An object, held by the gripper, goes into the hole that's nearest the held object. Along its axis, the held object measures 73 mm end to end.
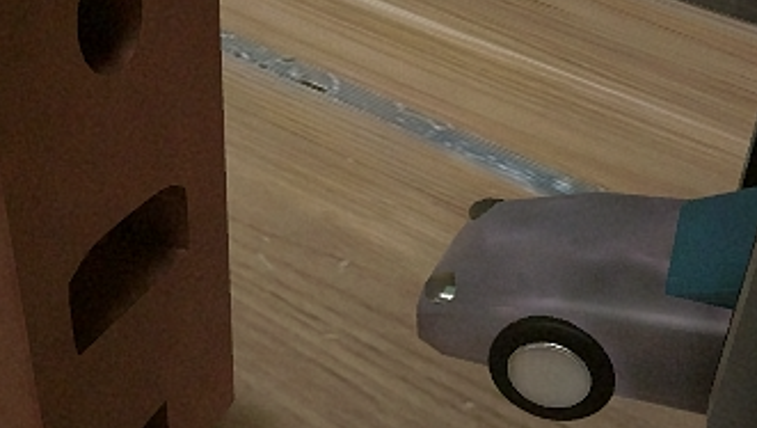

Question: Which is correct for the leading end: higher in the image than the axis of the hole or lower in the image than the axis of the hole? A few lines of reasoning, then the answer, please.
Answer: Leading end at [437, 265], hole at [134, 257]
Gap along the axis ≈ 41.1 mm
Pushed straight in, it lands at [128, 198]
Its miss has a component of 56.0 px up in the image
Scale that way ≈ 7.28 px/mm
Offset = 56.0 / 7.28 = 7.7 mm
So: higher

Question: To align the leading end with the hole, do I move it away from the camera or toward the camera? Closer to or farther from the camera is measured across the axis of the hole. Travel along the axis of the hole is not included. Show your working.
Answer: Leading end at [437, 265], hole at [134, 257]
Gap along the axis ≈ 41.1 mm
Pushed straight in, it lands at [128, 198]
Its miss has a component of 18.9 px toward the camera
Scale that way ≈ 3.65 px/mm
Offset = 18.9 / 3.65 = 5.2 mm
So: away

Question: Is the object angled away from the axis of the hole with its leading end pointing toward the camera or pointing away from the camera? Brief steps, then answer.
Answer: If it were straight, the object would be seen about 79° from end-on
It's seen about 77° from end-on
Its back end leans 79 - 77 = 2° toward the camera, so its leading end points away from the camera
So: away

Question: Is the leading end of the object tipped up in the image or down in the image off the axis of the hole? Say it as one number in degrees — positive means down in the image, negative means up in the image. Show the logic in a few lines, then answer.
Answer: Leading end at [437, 265]
20 mm back along its center line: [641, 298]
If it were straight, that would be at [639, 309]
The difference has a component of 11.0 px up in the image
At about 9.96 px/mm, that's 11.0 / 9.96 = 1.1 mm
Its back end leans asin(1.1 / 20) = 3° that way, so its leading end points down in the image
So: 3
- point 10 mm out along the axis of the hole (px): [197, 273]
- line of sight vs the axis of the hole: 61°
